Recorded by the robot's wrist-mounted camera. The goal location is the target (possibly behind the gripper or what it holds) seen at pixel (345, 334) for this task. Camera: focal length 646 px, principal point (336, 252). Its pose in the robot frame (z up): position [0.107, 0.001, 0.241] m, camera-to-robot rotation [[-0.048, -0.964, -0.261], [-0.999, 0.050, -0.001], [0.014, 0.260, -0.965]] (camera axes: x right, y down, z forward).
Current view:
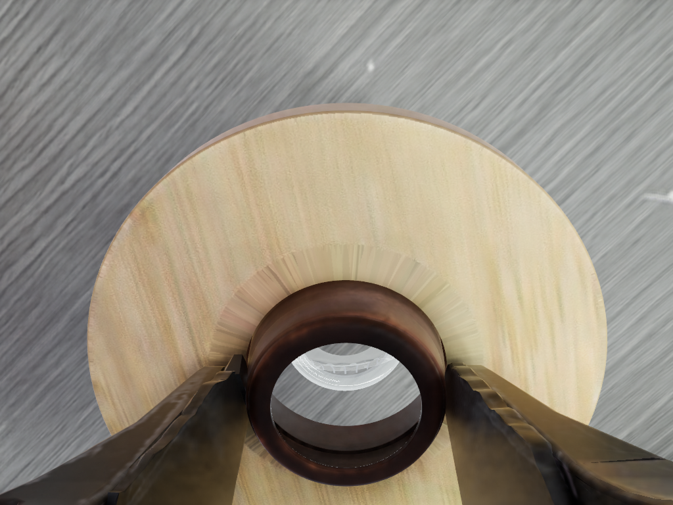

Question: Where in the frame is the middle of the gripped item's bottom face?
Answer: (345, 346)

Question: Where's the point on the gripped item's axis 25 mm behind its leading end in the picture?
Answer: (346, 403)

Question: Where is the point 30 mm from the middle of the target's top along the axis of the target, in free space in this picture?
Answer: (349, 387)

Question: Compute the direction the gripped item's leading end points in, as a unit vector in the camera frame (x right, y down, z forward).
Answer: [0.01, -0.36, 0.93]

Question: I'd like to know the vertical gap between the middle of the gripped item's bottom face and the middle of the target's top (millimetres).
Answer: 8 mm

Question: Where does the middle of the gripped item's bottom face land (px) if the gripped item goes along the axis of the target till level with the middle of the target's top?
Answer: (344, 333)

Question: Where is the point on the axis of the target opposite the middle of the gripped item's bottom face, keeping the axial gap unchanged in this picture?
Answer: (346, 347)

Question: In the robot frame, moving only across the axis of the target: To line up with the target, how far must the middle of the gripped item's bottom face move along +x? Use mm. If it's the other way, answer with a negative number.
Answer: 0

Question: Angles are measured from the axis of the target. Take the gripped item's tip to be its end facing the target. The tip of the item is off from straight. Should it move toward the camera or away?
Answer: away

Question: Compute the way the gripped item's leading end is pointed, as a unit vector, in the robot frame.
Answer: [0.10, -0.03, -0.99]

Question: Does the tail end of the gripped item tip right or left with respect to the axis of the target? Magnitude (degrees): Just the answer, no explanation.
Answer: left, 2°

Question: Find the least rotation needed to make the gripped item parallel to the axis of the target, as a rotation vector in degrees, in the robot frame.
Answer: [2, 6, 0]

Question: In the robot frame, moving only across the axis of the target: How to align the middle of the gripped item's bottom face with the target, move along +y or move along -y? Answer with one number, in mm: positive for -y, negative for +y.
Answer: 0

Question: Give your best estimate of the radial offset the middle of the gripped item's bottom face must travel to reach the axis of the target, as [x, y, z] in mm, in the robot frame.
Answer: [-0.3, -0.2, 0.0]

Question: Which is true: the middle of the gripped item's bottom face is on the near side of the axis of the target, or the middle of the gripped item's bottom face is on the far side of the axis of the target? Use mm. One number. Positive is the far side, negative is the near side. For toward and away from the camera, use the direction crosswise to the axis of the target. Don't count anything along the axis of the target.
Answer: 0
